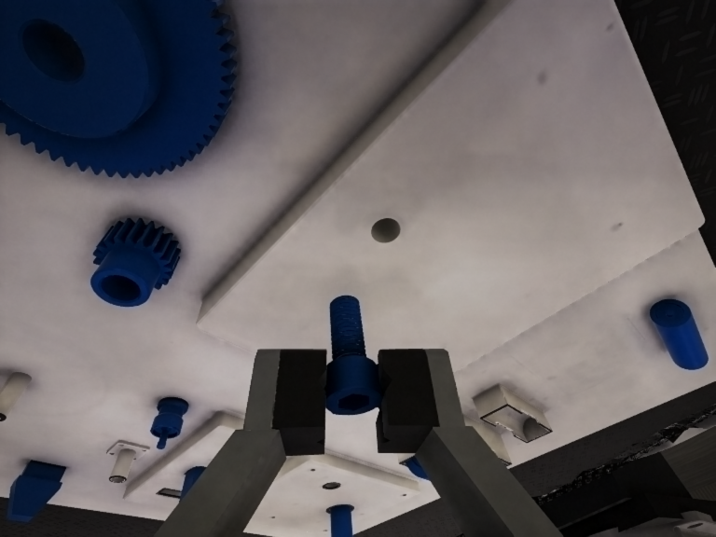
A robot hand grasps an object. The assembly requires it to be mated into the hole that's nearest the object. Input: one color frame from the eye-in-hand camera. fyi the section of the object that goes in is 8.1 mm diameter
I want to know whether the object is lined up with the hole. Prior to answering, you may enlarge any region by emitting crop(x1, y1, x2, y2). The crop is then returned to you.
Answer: crop(210, 170, 460, 420)
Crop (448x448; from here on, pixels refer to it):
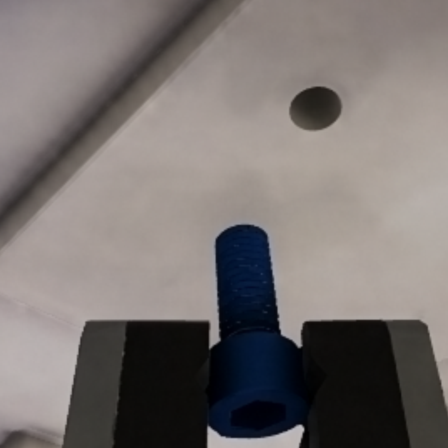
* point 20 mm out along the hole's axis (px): (336, 184)
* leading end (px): (241, 240)
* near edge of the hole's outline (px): (312, 88)
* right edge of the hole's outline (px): (341, 105)
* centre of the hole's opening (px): (315, 109)
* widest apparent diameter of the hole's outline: 52 px
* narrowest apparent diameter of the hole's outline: 42 px
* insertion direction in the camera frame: [-0.10, -0.64, 0.76]
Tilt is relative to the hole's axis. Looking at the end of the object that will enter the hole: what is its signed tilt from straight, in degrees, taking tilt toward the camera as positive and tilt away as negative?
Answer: 3.2°
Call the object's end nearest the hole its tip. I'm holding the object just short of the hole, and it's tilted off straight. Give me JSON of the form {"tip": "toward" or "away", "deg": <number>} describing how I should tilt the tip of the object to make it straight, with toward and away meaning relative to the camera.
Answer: {"tip": "away", "deg": 3.2}
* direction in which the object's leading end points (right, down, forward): [-0.10, -0.68, 0.72]
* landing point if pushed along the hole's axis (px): (232, 147)
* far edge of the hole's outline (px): (318, 130)
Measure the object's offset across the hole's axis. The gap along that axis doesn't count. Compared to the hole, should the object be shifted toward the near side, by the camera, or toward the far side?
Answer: Toward the near side, 4.8 mm.
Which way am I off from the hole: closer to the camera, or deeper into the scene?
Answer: Deeper into the scene.
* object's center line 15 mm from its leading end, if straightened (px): (249, 320)
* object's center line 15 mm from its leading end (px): (249, 324)
